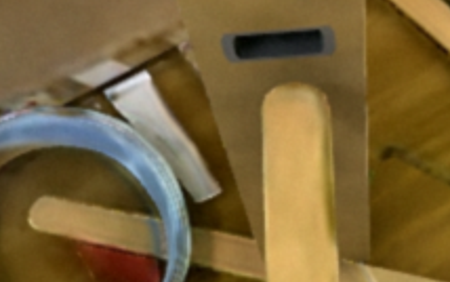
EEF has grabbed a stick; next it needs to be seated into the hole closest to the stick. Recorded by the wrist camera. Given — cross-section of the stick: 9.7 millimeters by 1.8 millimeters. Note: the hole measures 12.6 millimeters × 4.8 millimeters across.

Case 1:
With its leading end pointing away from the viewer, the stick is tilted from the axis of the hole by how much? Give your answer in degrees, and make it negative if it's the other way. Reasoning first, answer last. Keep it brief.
If it were straight, the stick would be seen about 54° from end-on
It's seen about 54° from end-on
Its back end leans 54 - 54 = 0°
Final answer: 0
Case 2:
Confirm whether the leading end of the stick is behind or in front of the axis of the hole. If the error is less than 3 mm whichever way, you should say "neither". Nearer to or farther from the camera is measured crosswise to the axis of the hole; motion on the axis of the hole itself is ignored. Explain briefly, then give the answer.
Leading end at [295, 84], hole at [278, 44]
Gap along the axis ≈ 3.5 mm
Pushed straight in, it lands at [294, 63]
Its miss has a component of 18.5 px away from the viewer
Scale that way ≈ 4.75 px/mm
Offset = 18.5 / 4.75 = 3.9 mm
Final answer: behind
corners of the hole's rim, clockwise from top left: [230, 36], [322, 29], [325, 52], [236, 59]
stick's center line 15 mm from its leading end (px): [298, 179]
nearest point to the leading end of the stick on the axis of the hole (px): [279, 66]
